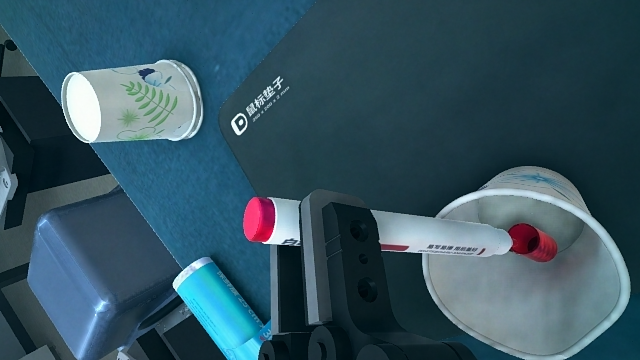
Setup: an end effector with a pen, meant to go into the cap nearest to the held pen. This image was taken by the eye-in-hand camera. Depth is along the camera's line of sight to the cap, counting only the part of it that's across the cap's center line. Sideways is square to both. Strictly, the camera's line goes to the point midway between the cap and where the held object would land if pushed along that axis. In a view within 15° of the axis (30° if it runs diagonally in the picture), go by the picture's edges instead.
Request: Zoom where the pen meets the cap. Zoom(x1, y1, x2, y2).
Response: zoom(480, 180, 580, 280)
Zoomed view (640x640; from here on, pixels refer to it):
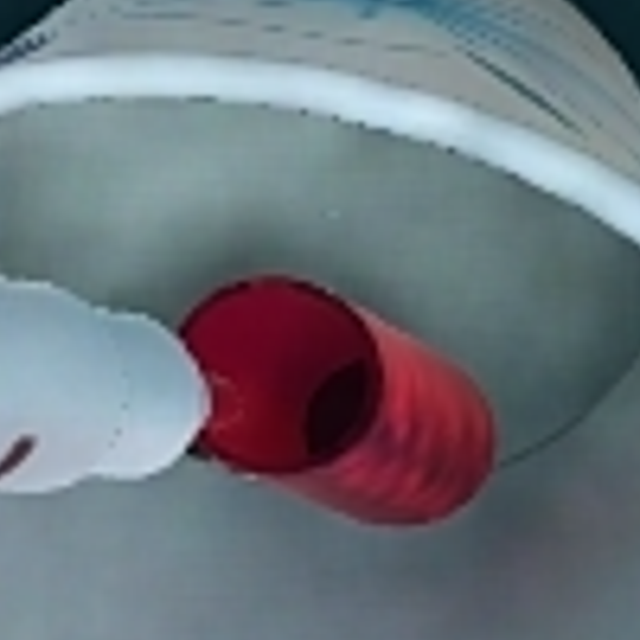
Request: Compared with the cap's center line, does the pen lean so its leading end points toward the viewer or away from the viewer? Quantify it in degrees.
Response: Toward, 8 deg
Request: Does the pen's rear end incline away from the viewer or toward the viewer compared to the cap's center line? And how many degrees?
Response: Away, 8 deg
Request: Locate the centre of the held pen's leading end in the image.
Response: (224, 404)
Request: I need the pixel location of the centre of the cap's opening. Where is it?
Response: (270, 374)
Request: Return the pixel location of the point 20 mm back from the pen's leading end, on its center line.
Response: (65, 389)
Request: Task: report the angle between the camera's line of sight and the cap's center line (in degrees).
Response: 19 deg
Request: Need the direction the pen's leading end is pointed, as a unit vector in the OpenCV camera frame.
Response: [0.84, 0.14, 0.52]
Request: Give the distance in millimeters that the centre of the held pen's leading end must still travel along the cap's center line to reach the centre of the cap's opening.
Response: 7.3 mm
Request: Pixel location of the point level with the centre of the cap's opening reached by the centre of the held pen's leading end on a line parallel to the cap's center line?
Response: (257, 419)
